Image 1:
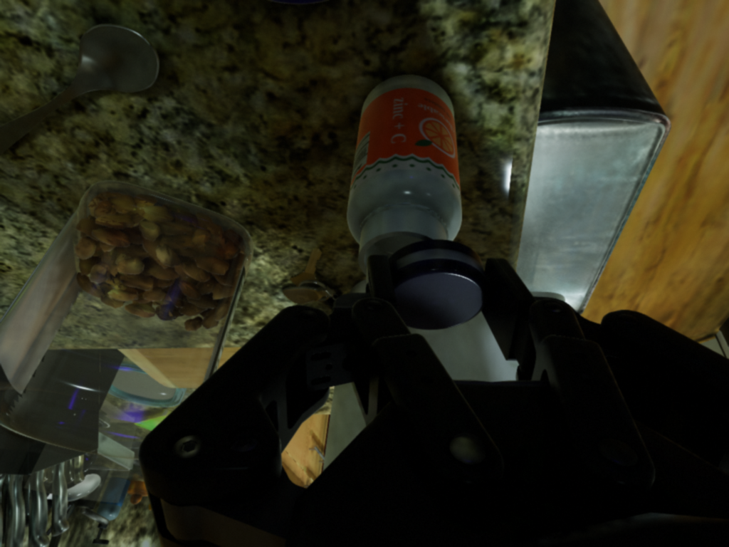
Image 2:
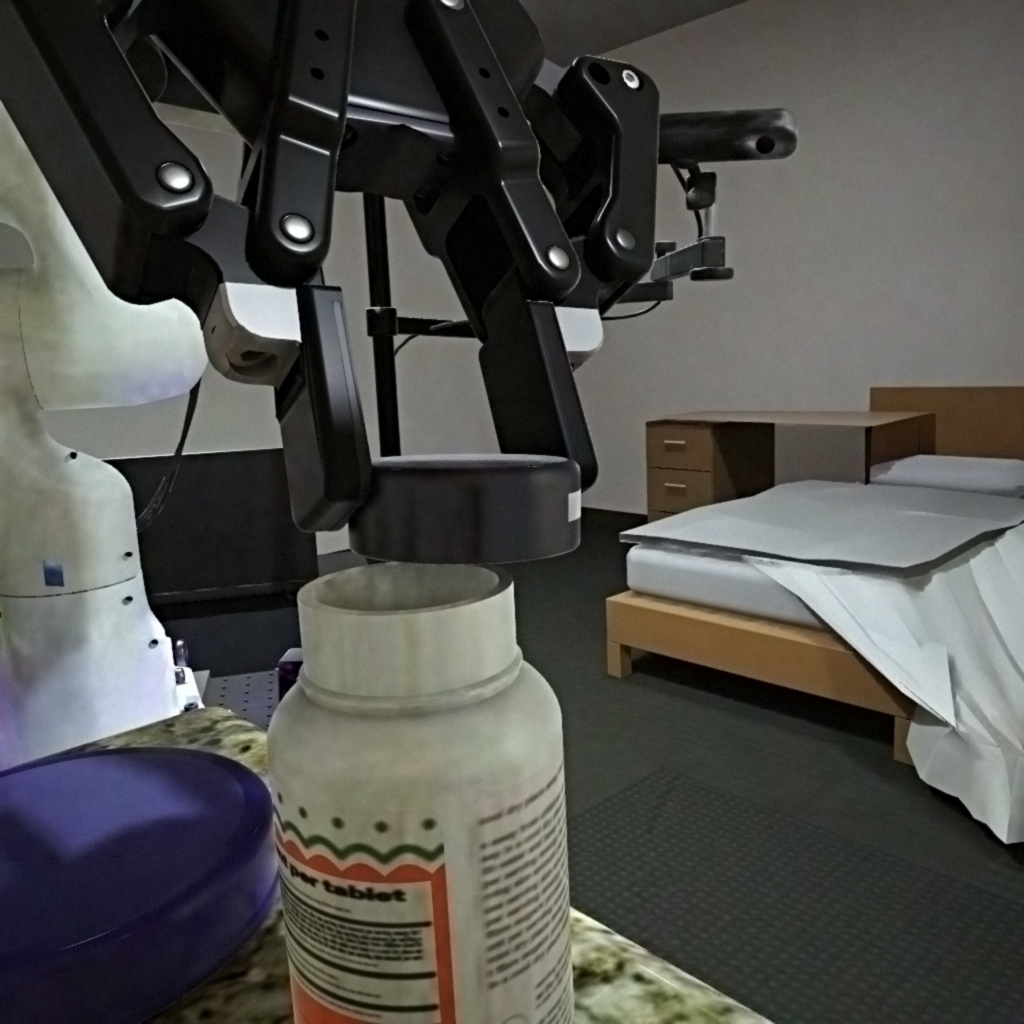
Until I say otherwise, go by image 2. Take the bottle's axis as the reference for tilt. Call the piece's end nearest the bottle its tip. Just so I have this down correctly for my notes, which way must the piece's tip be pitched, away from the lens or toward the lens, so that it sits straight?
Away

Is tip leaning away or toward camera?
toward

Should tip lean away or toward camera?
away

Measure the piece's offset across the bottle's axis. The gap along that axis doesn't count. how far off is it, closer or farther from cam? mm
farther, 5 mm

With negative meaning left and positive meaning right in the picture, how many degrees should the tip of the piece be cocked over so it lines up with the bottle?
3°

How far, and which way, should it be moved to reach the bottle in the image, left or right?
10 mm left

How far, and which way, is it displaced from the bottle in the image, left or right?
10 mm right

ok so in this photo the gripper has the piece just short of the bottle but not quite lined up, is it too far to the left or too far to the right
too far to the right
